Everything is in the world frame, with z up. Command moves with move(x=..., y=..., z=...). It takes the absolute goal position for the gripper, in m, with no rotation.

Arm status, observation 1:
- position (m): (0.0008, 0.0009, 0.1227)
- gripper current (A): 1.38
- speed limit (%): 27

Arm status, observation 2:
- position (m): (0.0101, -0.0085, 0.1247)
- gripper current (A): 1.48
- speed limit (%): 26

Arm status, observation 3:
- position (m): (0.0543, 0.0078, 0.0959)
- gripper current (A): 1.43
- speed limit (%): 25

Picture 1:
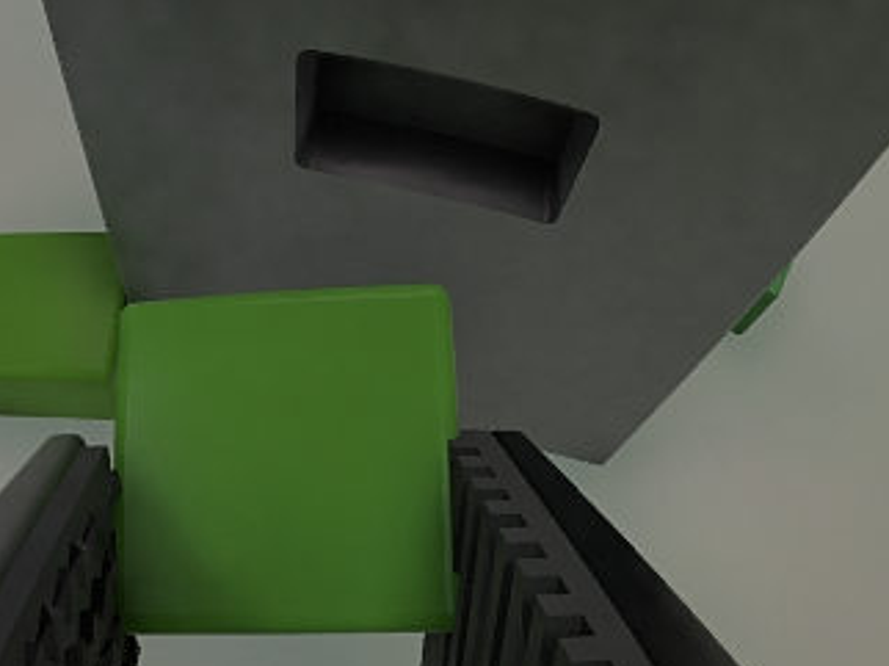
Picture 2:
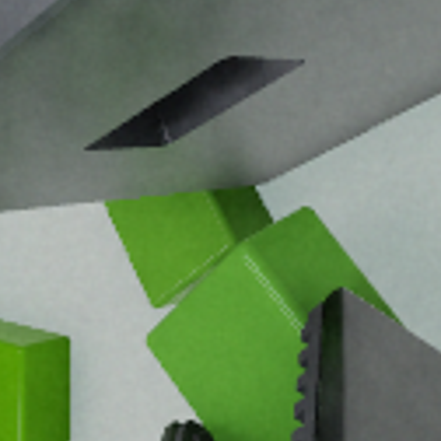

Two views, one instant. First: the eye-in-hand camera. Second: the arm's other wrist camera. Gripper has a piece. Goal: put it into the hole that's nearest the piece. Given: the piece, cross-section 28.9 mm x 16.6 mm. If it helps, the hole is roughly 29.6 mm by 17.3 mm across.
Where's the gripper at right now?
(0.0543, 0.0078, 0.0959)
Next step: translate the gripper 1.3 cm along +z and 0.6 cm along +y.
move(x=0.0543, y=0.0138, z=0.1089)
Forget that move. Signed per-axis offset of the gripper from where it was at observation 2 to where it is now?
(0.0442, 0.0163, -0.0288)
